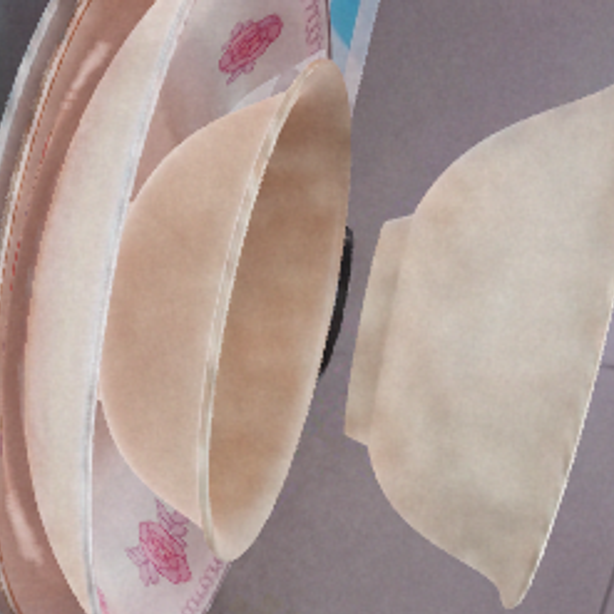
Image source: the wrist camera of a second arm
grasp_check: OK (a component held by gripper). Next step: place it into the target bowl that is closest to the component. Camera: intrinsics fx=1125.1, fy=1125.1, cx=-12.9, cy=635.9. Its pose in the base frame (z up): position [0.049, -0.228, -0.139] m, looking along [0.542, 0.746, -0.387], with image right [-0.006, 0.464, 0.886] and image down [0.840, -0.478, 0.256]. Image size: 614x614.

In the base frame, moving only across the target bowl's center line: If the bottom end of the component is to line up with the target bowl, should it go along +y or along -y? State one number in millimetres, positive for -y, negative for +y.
-1
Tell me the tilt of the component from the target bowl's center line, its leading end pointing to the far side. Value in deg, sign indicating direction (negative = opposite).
-5
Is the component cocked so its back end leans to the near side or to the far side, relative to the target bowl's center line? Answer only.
Far side
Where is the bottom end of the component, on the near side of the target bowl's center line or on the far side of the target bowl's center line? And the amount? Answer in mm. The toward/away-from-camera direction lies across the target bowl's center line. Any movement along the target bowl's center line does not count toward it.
Can't tell exactly from this view: probably between 8 mm to the near side and 4 mm to the far side. I'd look again from closer, or from another side.
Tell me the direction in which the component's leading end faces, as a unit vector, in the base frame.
[0.02, -0.09, -1.00]
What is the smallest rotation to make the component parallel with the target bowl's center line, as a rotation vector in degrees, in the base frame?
[5, 1, 0]
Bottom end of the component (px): (365, 331)
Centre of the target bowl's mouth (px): (284, 324)
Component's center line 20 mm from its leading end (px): (457, 340)
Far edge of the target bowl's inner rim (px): (324, 329)
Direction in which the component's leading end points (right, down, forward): [-0.92, -0.19, 0.33]
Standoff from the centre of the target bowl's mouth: 19 mm
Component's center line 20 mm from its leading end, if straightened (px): (456, 344)
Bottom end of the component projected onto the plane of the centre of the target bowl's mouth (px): (284, 319)
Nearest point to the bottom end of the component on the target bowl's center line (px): (365, 336)
